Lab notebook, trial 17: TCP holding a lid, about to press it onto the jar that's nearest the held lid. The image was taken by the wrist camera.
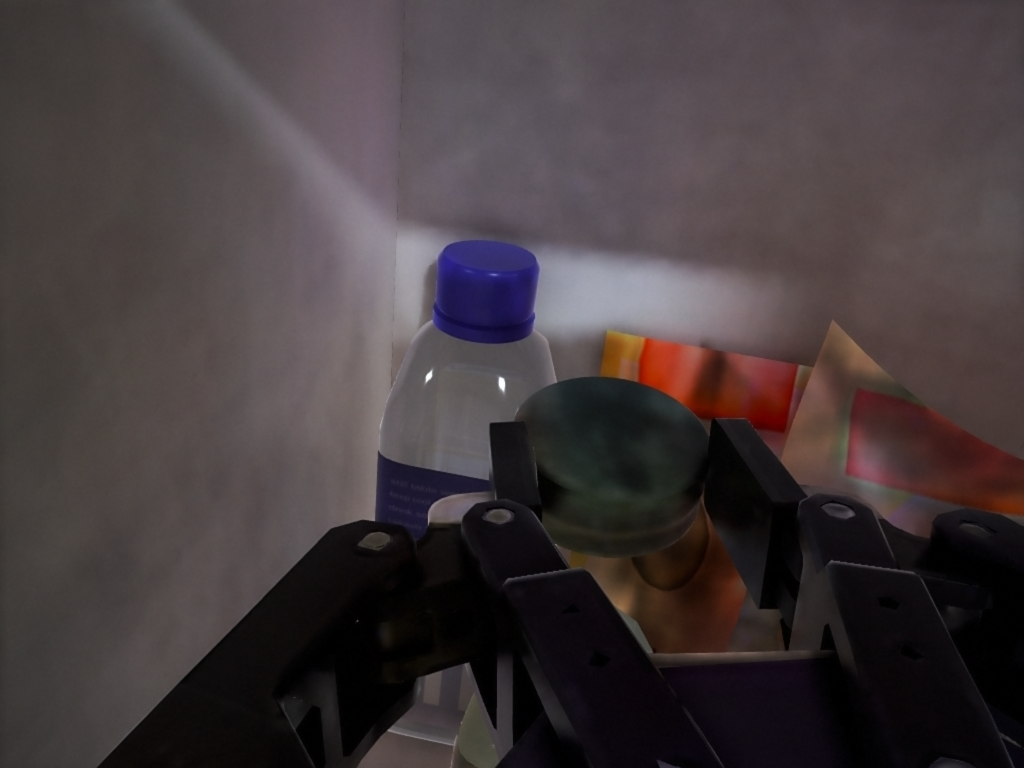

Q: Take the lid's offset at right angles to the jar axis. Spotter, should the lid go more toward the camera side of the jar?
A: Yes
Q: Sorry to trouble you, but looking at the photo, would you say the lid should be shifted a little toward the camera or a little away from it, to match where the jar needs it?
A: toward
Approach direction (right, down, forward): [-0.10, 0.88, 0.46]
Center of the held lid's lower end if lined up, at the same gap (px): (601,500)
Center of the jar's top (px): (574,645)
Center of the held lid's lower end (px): (601,485)
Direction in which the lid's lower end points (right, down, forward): [-0.07, 0.83, 0.56]
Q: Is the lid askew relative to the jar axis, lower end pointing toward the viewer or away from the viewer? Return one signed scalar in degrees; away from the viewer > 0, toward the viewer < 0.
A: +7
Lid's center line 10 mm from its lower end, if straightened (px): (608,448)
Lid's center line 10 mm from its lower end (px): (607,451)
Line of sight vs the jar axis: 45°
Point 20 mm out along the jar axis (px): (585,582)
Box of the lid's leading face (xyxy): [505, 426, 698, 558]
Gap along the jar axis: 43.8 mm
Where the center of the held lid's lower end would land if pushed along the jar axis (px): (575,627)
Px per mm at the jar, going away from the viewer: 3.0
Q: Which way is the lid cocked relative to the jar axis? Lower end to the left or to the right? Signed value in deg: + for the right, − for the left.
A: 0
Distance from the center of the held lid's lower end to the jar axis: 5.9 mm
